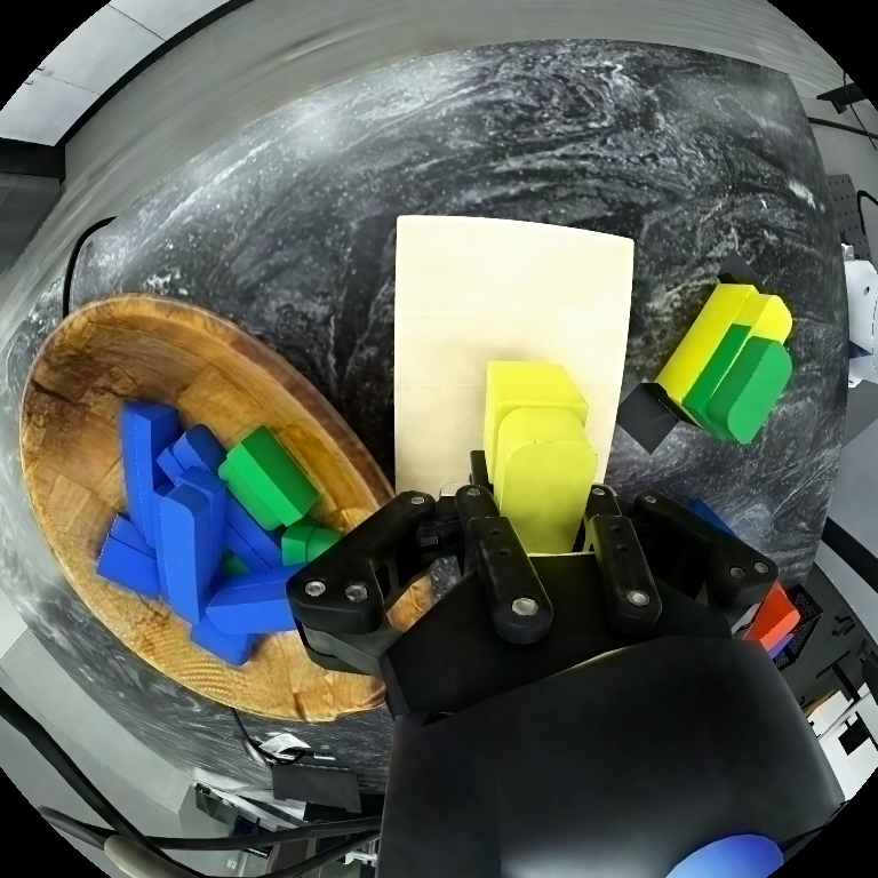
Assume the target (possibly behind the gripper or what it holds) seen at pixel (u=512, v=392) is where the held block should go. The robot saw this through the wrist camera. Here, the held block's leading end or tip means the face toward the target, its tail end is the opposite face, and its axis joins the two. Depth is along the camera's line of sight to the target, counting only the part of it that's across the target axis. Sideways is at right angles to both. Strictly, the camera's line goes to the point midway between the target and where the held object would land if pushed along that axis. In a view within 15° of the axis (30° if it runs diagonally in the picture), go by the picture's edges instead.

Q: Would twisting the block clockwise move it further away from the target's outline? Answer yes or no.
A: No

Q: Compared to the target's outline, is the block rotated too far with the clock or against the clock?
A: against

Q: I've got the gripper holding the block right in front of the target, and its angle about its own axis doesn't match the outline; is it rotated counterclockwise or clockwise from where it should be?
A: It's rotated 1.7° counterclockwise from where it should be.

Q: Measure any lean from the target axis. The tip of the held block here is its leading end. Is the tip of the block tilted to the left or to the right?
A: The tip is tilted to the right.

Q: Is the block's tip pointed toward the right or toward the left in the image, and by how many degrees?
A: Toward the right, 5.6°

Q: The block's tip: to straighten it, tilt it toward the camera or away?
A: Away, by 9.5°.

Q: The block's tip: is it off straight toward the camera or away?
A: Toward, by 9.5°.

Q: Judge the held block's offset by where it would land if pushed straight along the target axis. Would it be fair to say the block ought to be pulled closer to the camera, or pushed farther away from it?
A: pulled
